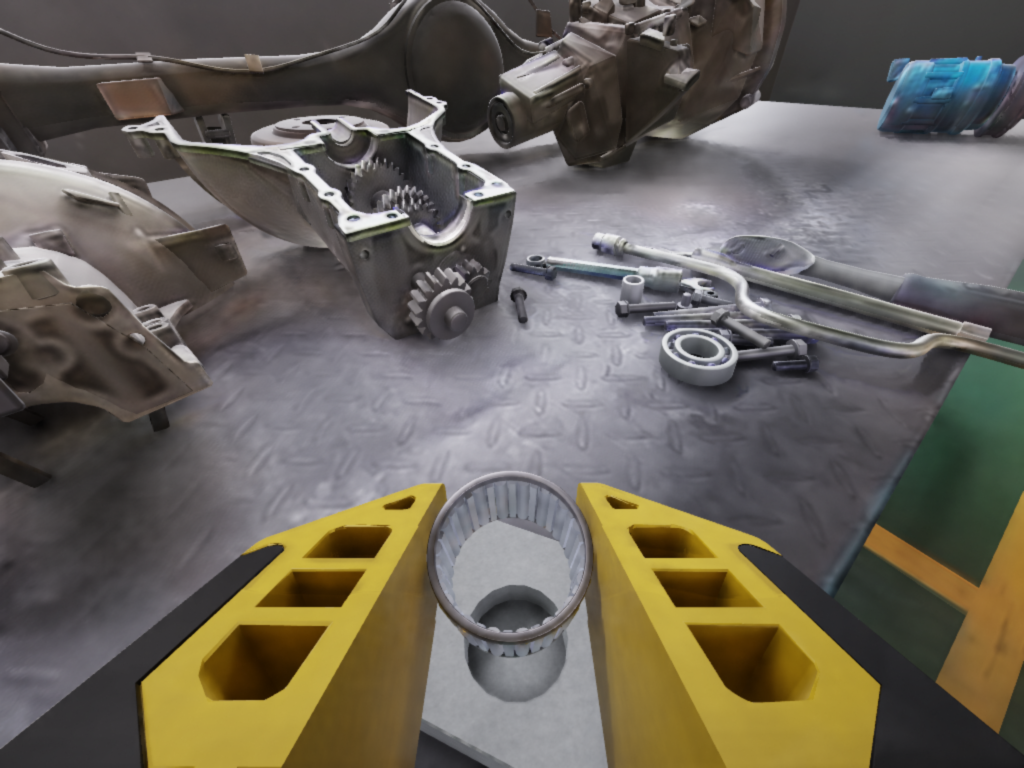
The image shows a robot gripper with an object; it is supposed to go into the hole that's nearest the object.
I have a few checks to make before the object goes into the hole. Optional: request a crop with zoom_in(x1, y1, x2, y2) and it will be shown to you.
zoom_in(290, 358, 700, 768)
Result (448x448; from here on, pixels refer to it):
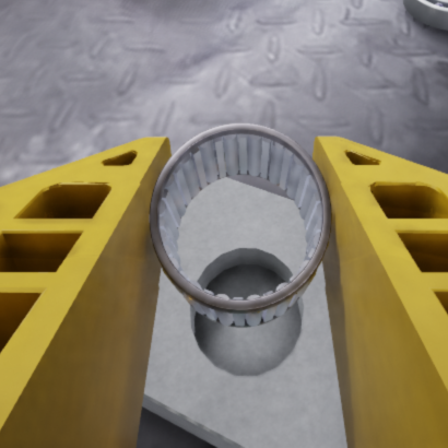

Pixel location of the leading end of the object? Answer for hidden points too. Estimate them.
(242, 239)

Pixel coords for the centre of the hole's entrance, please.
(246, 305)

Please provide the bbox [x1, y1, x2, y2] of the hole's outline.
[190, 248, 303, 376]

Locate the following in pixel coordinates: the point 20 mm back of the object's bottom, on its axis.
(240, 208)

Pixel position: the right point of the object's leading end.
(314, 233)

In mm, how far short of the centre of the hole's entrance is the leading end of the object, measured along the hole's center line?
63.1 mm

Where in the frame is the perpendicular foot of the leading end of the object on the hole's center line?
(239, 206)

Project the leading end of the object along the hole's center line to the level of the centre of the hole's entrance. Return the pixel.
(248, 333)

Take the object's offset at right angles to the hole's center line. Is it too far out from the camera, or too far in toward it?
Too far in toward the camera, 7.5 mm.

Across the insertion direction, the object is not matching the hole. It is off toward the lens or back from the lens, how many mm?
Toward the lens, 7.5 mm.

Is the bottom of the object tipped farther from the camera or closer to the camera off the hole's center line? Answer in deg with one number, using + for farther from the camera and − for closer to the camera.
+9.7
